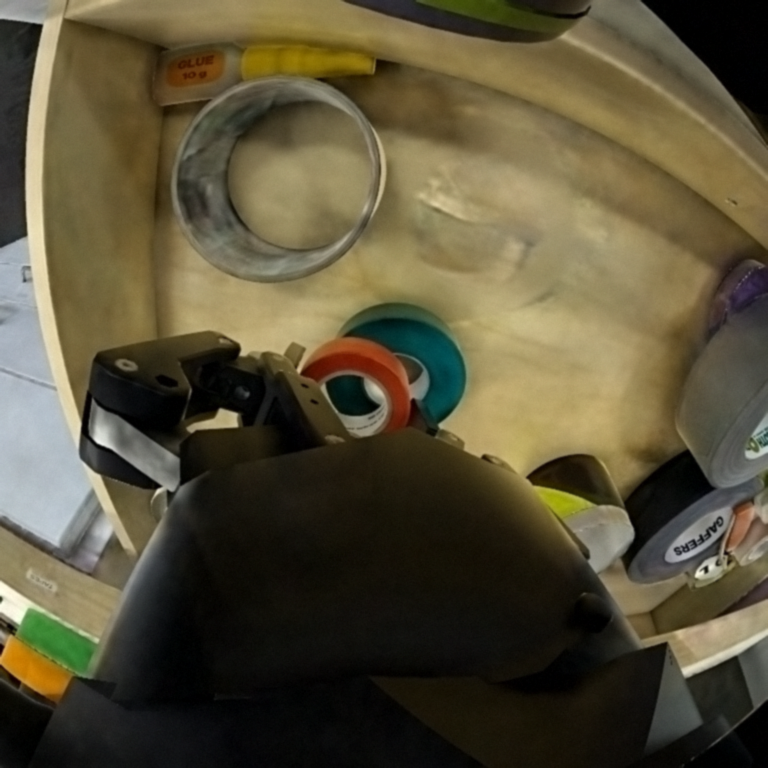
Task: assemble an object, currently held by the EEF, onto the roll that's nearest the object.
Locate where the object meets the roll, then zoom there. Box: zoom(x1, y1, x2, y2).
zoom(190, 190, 520, 520)
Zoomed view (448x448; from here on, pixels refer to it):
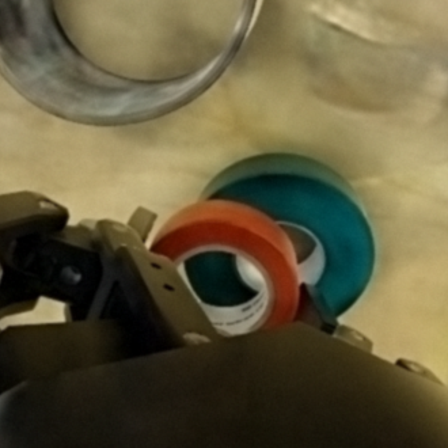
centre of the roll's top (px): (278, 262)
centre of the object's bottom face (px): (222, 268)
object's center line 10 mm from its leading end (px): (220, 282)
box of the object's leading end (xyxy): [149, 199, 296, 328]
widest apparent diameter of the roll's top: 192 px
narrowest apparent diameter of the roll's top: 163 px
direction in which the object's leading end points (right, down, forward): [0.01, -0.46, 0.89]
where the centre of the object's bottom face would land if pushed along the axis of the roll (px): (225, 252)
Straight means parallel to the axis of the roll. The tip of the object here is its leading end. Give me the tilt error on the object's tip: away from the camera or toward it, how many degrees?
Away from the camera, 6°
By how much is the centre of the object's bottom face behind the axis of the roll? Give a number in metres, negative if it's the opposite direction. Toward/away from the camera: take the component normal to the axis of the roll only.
-0.002
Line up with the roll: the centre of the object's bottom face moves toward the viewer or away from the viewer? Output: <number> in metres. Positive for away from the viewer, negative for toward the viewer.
0.002
